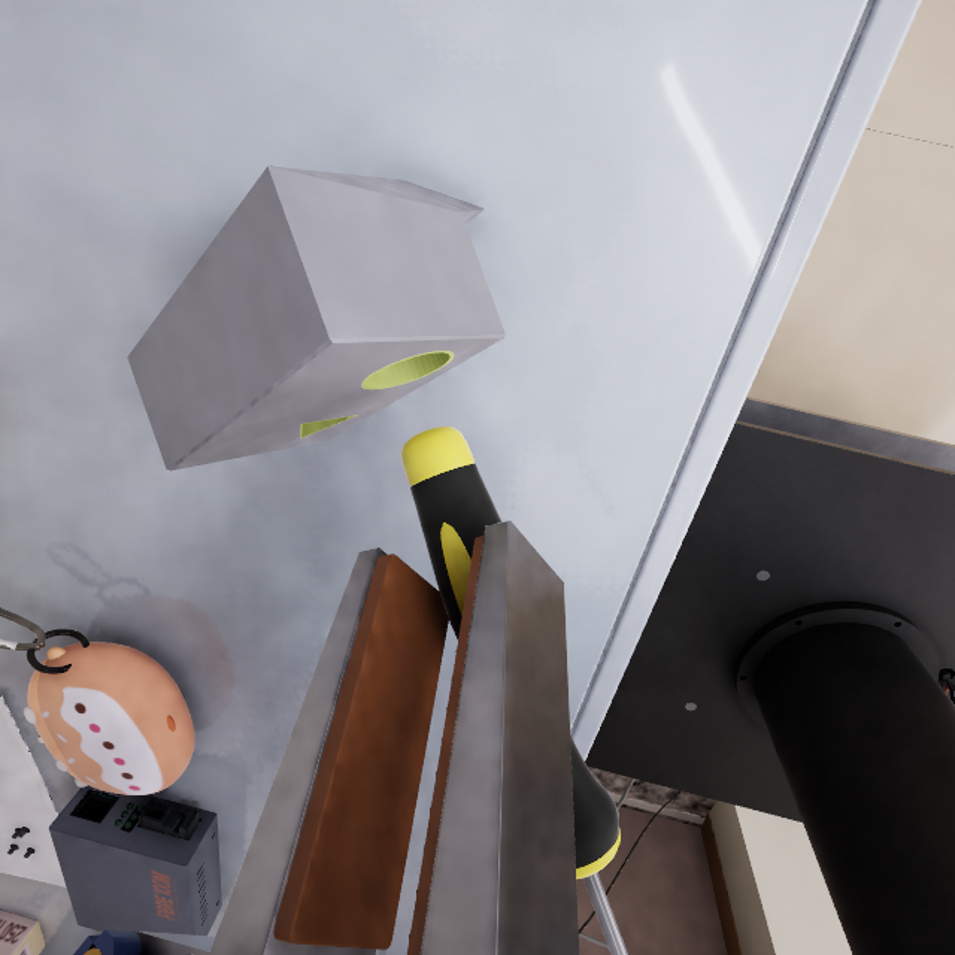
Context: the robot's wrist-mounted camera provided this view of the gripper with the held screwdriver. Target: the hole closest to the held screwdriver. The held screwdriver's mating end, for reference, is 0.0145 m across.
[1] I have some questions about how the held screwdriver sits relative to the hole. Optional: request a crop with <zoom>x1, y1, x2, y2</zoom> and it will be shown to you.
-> <zoom>250, 280, 560, 590</zoom>
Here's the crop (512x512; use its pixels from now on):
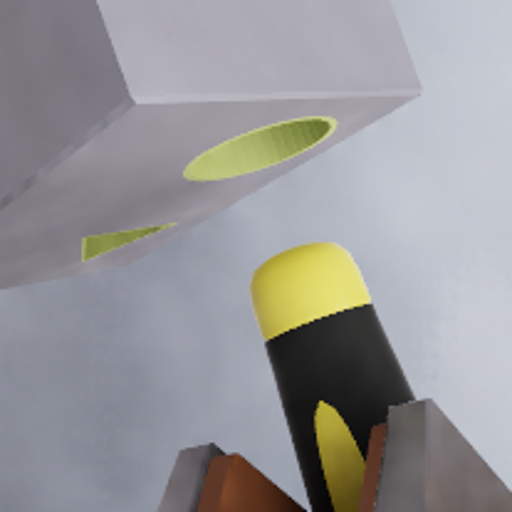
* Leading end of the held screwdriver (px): (291, 250)
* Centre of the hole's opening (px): (261, 150)
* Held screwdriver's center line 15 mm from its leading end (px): (335, 369)
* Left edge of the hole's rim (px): (190, 174)
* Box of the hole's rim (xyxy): [190, 119, 330, 178]
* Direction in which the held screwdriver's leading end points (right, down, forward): [-0.35, -0.93, 0.07]
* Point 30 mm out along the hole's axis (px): (346, 388)
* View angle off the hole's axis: 76.5 deg
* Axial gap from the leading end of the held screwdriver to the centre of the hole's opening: 12.5 mm
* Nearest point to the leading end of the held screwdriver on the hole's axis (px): (296, 249)
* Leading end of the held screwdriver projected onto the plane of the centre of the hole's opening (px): (256, 152)

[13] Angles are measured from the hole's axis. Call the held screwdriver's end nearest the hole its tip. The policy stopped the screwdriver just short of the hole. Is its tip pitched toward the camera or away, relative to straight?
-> Its tip is pitched away from the camera.
